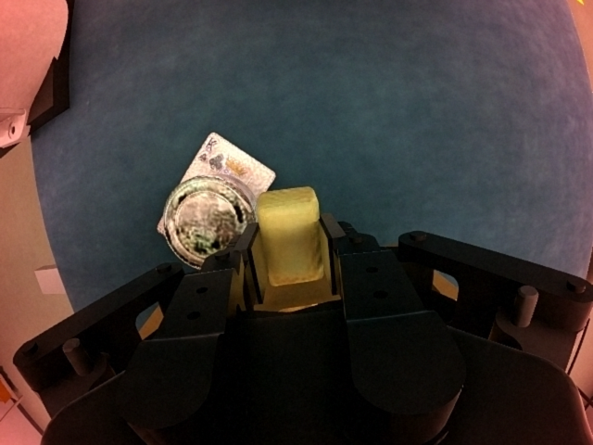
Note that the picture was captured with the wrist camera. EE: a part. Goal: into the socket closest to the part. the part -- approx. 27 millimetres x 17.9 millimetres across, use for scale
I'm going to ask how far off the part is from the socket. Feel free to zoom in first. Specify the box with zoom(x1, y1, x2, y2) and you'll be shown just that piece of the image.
zoom(130, 120, 380, 370)
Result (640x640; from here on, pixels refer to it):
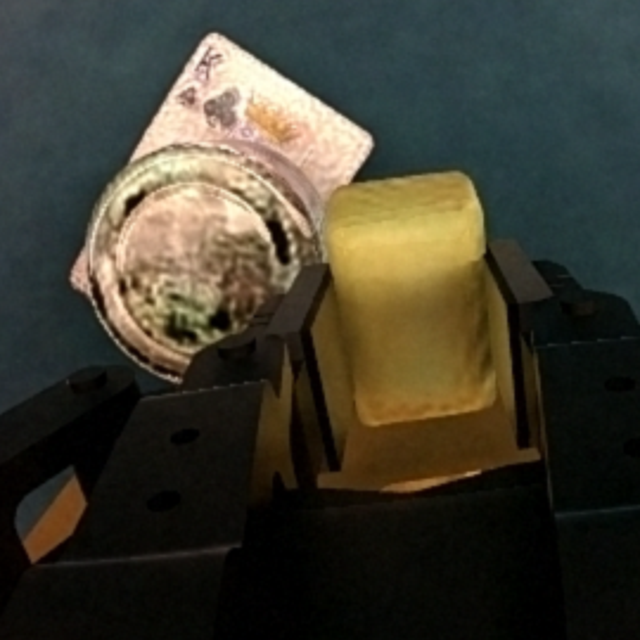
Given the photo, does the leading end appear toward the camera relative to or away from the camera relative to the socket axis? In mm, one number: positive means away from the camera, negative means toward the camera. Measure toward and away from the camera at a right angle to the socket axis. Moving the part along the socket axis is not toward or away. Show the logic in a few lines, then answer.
Leading end at (428, 401), socket at (446, 502)
Gap along the axis ≈ 16.0 mm
Pushed straight in, it lands at (439, 471)
Its miss has a component of 31.9 px away from the camera
Scale that way ≈ 2.71 px/mm
Offset = 31.9 / 2.71 = 11.8 mm
Answer: 11.8
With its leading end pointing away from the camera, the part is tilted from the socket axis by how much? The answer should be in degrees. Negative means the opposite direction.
10
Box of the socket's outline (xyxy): [372, 468, 519, 540]
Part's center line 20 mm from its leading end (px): (415, 310)
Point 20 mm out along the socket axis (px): (431, 409)
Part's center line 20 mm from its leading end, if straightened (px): (413, 303)
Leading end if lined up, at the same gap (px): (434, 428)
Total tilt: 10 deg
